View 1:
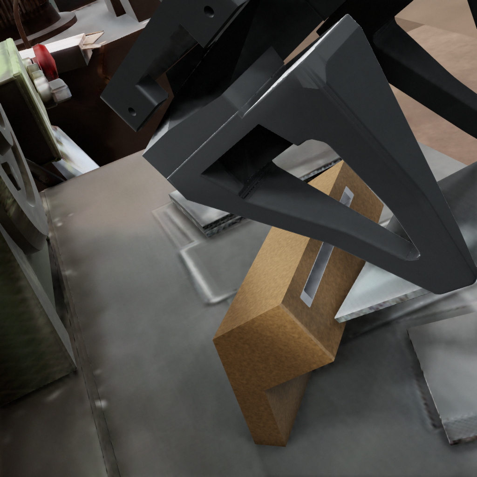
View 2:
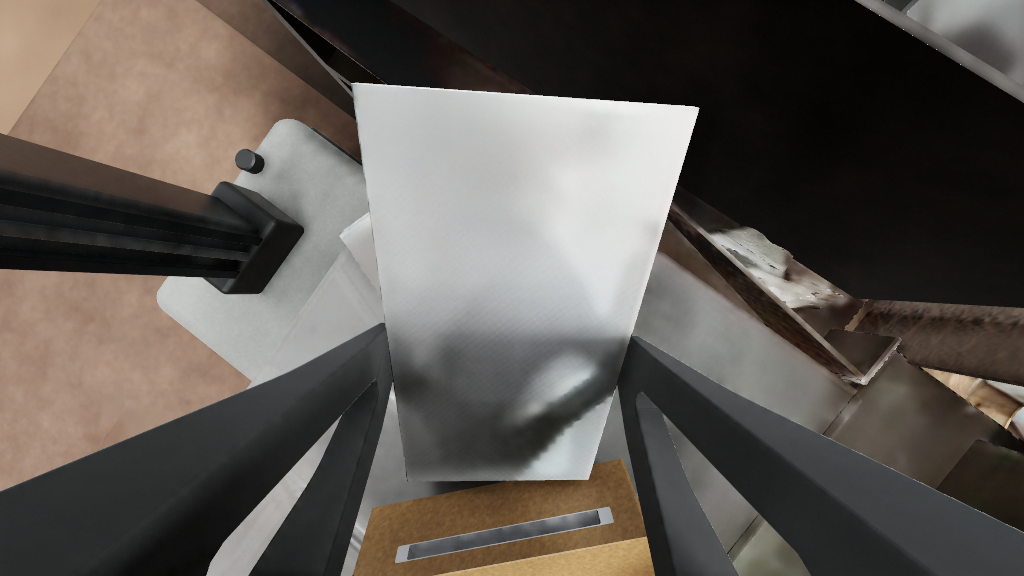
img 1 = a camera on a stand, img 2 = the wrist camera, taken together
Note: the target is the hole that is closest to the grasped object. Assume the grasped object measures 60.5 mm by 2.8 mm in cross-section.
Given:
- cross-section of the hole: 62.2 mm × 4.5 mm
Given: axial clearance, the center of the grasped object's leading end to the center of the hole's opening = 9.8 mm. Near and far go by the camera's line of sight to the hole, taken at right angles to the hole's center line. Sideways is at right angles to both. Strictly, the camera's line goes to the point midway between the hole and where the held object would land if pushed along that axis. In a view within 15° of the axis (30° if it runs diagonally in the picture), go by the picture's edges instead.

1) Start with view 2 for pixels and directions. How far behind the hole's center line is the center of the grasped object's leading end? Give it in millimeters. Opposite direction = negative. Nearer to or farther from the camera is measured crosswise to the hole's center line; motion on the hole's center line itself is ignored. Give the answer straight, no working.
11.8
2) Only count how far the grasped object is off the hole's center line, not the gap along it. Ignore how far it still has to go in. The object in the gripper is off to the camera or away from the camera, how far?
Away from the camera, 11.8 mm.
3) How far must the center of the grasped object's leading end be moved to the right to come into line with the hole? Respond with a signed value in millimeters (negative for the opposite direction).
-6.1
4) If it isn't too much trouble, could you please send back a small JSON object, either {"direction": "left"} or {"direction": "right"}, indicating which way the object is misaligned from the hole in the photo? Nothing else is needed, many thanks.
{"direction": "right"}
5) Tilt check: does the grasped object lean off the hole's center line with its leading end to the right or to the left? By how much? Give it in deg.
14° left
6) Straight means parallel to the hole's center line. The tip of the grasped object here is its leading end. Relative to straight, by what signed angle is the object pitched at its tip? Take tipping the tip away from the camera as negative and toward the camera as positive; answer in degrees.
-11°
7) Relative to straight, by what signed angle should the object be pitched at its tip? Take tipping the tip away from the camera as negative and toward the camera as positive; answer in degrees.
+11°
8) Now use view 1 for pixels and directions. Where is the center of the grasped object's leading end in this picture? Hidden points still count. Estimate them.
(372, 257)
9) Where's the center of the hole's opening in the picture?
(329, 240)
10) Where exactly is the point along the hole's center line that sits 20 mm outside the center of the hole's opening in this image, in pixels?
(373, 215)
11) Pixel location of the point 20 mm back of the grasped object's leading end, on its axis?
(411, 240)
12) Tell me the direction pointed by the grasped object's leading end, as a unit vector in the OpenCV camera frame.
[-0.48, 0.30, 0.82]
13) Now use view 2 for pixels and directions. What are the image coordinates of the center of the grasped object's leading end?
(499, 476)
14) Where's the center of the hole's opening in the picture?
(502, 534)
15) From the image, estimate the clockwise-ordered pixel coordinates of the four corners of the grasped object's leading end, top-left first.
(409, 473), (586, 471), (588, 479), (407, 481)
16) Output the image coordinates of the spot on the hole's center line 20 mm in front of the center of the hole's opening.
(485, 496)
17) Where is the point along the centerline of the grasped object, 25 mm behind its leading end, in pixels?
(503, 427)
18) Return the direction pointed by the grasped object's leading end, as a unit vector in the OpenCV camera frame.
[-0.07, 0.85, 0.52]
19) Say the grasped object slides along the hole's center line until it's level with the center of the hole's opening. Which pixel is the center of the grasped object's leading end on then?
(506, 494)
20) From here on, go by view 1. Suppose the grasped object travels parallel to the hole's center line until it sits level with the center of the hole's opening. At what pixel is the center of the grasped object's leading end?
(351, 268)
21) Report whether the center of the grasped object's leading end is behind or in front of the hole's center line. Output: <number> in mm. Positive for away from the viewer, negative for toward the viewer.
3.7
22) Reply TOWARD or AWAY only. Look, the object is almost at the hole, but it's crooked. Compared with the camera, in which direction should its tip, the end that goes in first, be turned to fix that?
TOWARD
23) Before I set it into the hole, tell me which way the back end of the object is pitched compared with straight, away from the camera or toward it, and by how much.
Toward the camera by 17°
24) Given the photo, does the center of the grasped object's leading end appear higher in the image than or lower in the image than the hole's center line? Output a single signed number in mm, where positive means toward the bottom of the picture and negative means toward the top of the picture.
12.7
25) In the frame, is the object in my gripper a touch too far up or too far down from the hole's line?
down
